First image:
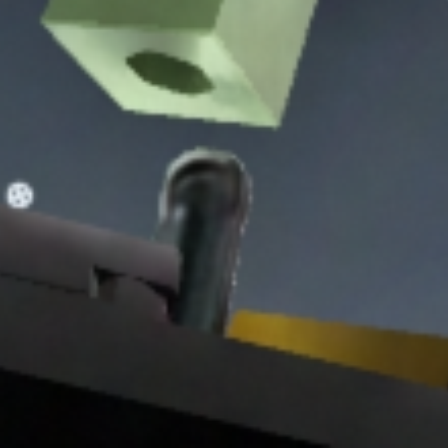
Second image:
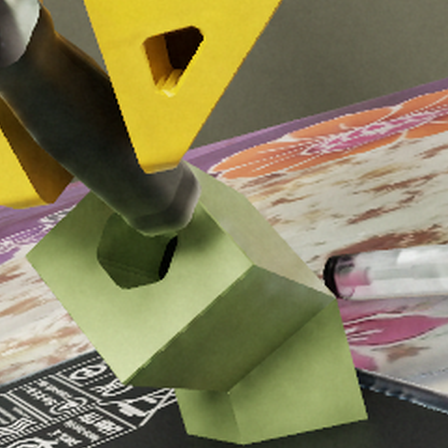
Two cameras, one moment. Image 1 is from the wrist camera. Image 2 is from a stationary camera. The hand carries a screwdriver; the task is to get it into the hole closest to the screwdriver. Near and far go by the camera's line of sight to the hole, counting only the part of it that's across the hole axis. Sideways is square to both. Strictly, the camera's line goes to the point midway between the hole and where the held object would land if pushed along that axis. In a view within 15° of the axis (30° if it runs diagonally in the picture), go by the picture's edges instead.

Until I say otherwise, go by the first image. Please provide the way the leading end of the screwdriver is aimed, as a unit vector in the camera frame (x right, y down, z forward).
[0.21, -0.89, 0.40]

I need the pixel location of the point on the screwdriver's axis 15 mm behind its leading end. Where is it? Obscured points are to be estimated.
(189, 280)

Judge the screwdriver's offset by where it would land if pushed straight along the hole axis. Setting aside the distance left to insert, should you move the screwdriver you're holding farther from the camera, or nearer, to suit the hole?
Farther

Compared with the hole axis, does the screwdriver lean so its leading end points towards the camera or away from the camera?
away

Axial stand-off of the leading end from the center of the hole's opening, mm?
9.6 mm

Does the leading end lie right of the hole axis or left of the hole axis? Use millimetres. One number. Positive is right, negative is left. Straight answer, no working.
8.2

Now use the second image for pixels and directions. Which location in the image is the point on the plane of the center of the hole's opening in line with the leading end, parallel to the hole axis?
(191, 214)

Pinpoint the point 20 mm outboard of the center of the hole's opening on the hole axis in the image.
(70, 223)

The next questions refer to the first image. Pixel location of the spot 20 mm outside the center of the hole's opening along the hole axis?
(118, 224)

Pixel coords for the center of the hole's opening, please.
(170, 74)

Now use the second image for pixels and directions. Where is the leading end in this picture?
(165, 201)

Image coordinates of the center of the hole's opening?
(136, 246)

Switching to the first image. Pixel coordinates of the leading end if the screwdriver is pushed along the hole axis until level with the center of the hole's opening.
(236, 87)

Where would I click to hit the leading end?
(213, 159)

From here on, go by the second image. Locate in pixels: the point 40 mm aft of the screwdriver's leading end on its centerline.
(38, 72)

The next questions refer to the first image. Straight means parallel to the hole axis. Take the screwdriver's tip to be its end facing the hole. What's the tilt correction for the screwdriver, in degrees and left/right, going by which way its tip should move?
5.5° right

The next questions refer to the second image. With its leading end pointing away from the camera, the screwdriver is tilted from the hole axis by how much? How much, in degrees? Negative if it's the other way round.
1.3

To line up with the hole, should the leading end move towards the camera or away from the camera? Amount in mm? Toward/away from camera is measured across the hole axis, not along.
away, 5.4 mm

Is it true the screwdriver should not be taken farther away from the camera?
No
